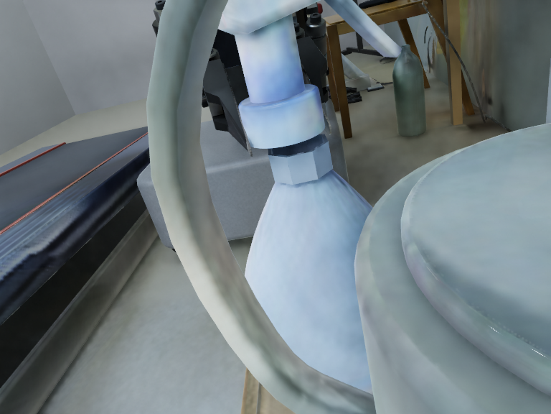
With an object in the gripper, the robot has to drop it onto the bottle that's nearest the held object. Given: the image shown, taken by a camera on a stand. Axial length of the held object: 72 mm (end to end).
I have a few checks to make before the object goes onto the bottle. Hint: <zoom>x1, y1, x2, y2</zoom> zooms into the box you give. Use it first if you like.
<zoom>210, 0, 440, 230</zoom>
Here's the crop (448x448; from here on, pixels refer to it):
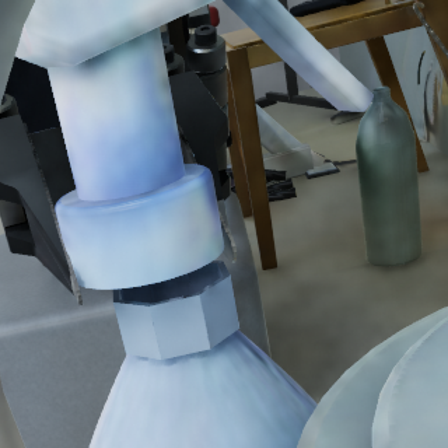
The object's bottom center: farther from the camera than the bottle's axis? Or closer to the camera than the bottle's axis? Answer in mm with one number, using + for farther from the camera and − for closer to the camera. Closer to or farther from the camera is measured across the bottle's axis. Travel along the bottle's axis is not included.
-2.7
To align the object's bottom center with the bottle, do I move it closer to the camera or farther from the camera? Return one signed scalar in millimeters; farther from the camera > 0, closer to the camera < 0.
2.7
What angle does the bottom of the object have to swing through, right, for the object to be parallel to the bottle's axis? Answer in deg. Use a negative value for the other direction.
1
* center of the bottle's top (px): (169, 281)
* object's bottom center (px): (147, 260)
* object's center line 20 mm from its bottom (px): (127, 164)
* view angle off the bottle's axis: 71 degrees
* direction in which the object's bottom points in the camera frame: [0.21, 0.88, 0.43]
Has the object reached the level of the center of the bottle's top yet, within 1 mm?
no
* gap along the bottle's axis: 6.4 mm
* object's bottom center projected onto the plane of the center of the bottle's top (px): (154, 289)
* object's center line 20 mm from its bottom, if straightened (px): (125, 164)
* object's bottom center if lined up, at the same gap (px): (163, 253)
